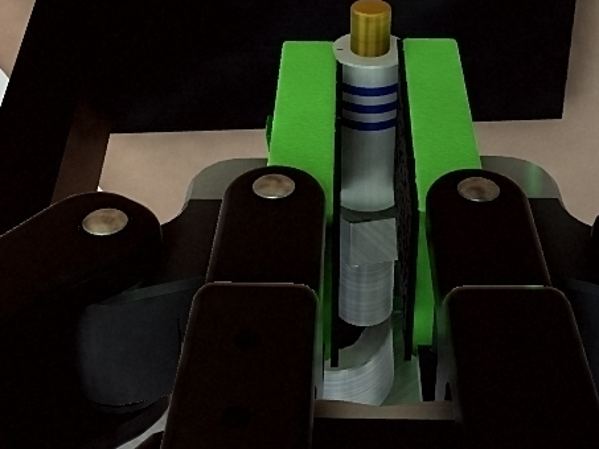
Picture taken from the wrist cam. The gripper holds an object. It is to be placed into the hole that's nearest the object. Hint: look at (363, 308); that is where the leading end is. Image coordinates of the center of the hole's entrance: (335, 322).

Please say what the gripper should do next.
Swing the object's tail end 5° left and 14° to the near side, pivoting on its leading end. Move the object 5 mm left and 1 mm to the far side. Then slide it straight in.
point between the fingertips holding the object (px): (368, 103)
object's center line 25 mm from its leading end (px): (366, 189)
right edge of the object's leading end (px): (392, 307)
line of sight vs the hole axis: 34°
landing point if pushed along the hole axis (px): (364, 322)
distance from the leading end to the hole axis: 5 mm
